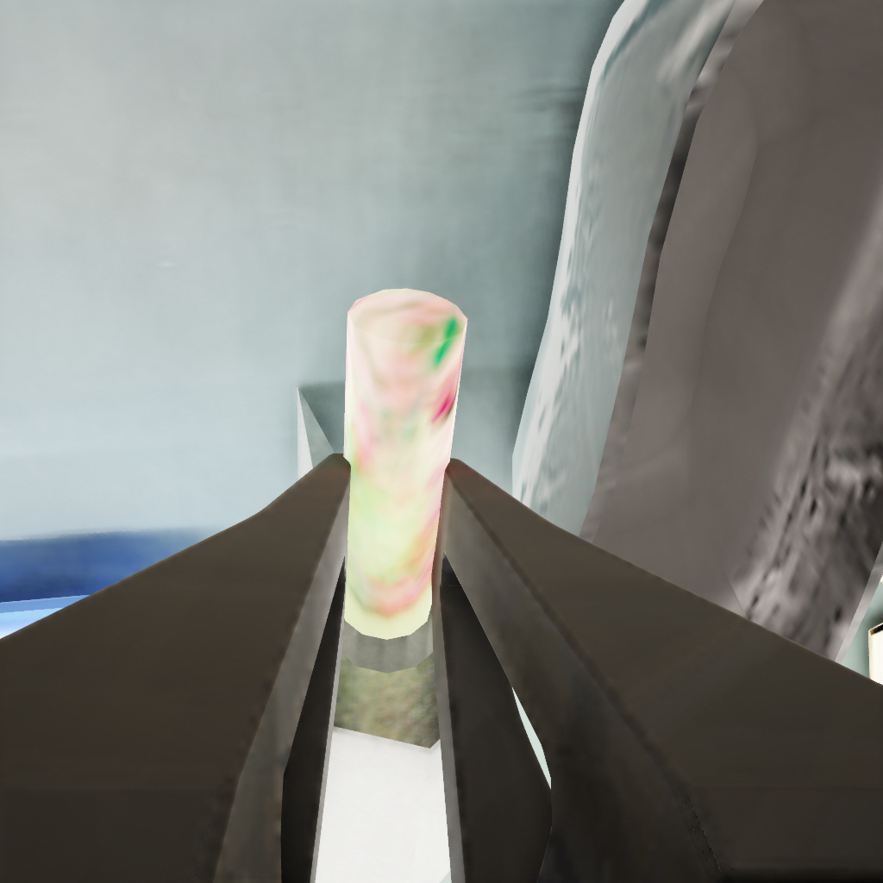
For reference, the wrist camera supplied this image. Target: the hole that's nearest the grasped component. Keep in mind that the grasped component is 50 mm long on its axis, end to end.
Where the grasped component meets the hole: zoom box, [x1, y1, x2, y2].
[60, 380, 540, 860]
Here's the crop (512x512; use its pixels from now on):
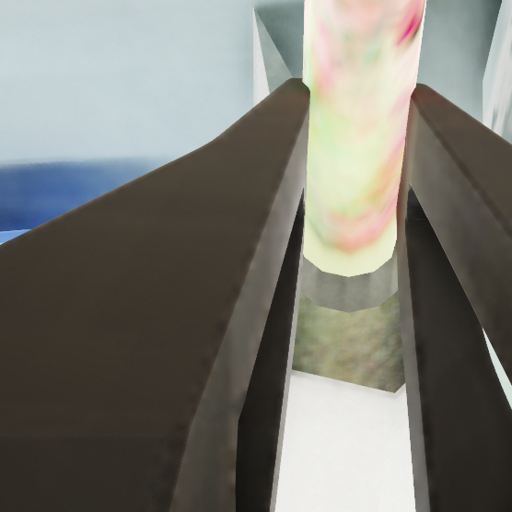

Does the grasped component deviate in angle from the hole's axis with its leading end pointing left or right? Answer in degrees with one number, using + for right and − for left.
0

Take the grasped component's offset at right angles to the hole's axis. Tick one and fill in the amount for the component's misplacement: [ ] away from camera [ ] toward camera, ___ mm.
Away from camera, 3.0 mm

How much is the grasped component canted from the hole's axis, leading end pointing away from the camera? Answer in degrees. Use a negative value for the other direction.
0
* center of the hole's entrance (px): [347, 264]
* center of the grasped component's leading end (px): [347, 243]
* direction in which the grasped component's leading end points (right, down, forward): [-0.10, 0.82, 0.57]
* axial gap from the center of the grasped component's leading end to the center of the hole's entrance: 1.1 mm
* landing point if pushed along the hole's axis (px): [346, 248]
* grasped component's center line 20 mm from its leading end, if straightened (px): [356, 135]
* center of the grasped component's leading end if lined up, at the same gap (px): [348, 259]
